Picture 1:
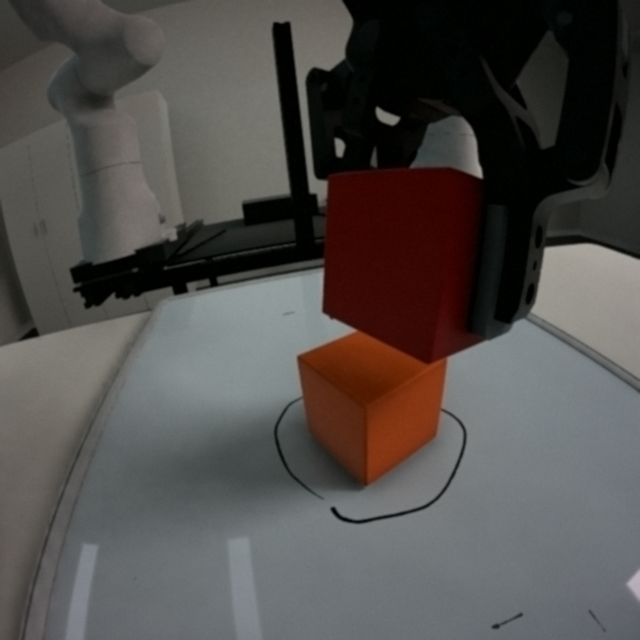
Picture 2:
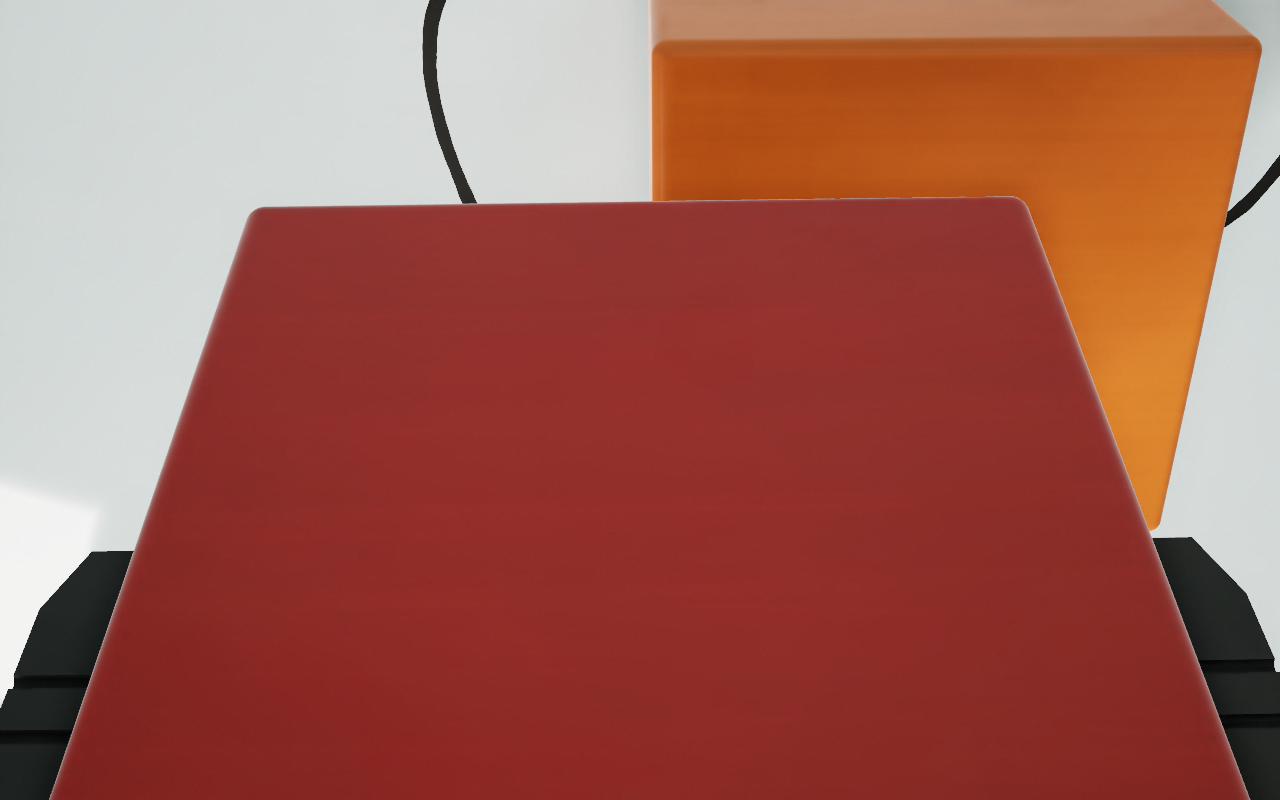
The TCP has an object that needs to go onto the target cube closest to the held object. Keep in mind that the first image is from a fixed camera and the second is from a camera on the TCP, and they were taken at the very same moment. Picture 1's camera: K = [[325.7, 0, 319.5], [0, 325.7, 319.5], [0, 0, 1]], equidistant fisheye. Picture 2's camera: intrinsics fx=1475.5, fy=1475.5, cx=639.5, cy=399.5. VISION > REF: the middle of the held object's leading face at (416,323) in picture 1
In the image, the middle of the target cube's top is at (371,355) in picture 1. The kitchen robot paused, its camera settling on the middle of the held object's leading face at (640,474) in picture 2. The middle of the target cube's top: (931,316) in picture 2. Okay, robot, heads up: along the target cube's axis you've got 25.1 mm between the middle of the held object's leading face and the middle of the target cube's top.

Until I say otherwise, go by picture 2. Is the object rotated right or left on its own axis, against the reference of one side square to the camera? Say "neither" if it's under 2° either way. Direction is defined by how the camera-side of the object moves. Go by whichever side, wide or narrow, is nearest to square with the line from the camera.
neither
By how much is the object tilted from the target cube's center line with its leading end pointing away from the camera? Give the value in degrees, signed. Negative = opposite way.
-10.1
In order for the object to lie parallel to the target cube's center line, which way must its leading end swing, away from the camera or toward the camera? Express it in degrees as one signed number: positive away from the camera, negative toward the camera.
+10.1
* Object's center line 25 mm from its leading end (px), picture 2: (645,753)
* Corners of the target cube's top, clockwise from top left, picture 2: (651,46), (1269,42), (1163,539), (653,542)
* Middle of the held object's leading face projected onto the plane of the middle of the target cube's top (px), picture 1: (414,380)
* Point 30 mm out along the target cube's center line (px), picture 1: (368,293)
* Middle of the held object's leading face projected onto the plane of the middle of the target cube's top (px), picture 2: (641,319)
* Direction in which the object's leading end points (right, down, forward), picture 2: [-0.01, -0.65, 0.76]
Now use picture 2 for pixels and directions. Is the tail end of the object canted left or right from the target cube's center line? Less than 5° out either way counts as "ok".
ok
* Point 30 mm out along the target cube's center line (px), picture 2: (1001,509)
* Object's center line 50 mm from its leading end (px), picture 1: (430,181)
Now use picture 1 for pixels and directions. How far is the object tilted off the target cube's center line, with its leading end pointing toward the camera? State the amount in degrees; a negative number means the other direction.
+7.7
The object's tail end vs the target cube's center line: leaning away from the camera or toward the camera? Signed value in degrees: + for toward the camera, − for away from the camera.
-7.7
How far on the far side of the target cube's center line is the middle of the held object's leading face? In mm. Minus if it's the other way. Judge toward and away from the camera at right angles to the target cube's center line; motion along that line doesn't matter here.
-18.3
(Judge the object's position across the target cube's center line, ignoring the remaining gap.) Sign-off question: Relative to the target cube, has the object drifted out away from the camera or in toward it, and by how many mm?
In toward the camera, 18.3 mm
